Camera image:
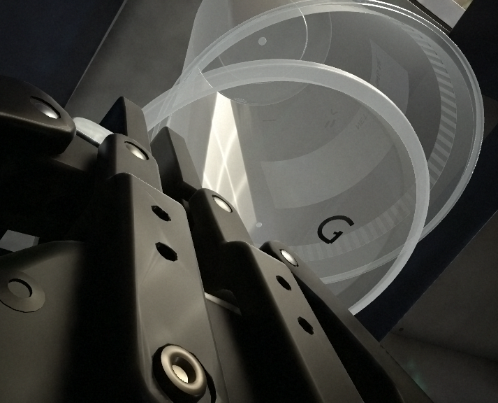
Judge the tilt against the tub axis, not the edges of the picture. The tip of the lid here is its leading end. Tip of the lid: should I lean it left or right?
Right.
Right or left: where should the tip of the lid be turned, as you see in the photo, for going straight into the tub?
right
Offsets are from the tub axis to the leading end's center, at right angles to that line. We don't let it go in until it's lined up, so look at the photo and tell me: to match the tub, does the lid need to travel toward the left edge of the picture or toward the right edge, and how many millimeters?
Toward the right edge, 24.4 mm
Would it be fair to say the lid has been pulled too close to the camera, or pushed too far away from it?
pushed
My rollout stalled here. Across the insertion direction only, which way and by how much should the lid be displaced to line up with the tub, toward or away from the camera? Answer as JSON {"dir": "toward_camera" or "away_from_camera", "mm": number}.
{"dir": "toward_camera", "mm": 4.8}
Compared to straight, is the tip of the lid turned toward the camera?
No
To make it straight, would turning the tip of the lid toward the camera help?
Yes
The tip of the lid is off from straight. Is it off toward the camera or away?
away
